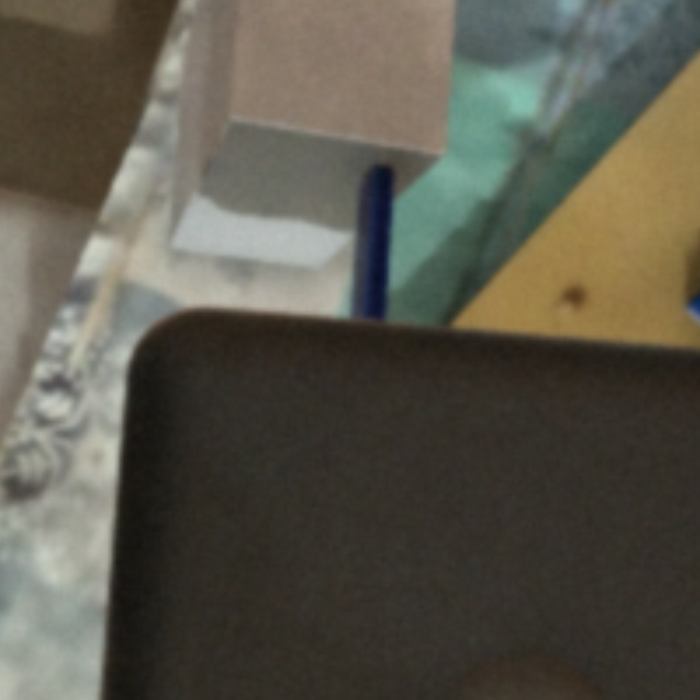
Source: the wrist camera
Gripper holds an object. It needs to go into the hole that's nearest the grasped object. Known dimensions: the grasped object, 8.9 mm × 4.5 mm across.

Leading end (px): (377, 177)
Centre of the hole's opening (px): (383, 174)
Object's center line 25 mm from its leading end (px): (369, 297)
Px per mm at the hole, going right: 5.0
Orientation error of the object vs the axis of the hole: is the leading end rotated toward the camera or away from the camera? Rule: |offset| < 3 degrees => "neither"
Away
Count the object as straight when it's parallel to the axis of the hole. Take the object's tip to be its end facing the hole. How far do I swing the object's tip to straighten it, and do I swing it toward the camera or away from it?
9.1°, toward the camera
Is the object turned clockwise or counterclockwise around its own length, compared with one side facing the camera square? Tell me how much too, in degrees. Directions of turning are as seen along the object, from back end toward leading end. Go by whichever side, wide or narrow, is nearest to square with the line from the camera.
Can't tell exactly from this view: somewhere between 42.0 degrees clockwise and 6.0 degrees clockwise. I'd look again from closer, or from another side.
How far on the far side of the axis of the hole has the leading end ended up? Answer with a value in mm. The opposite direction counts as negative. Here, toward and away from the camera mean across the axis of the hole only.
-4
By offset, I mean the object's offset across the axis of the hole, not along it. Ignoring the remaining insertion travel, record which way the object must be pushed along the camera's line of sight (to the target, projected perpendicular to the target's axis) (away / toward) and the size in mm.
Away, 4 mm
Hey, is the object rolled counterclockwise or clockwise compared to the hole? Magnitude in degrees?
Hard to tell from this view: somewhere between 36.0 degrees clockwise and 0.0 degrees. A closer look or another angle would help.
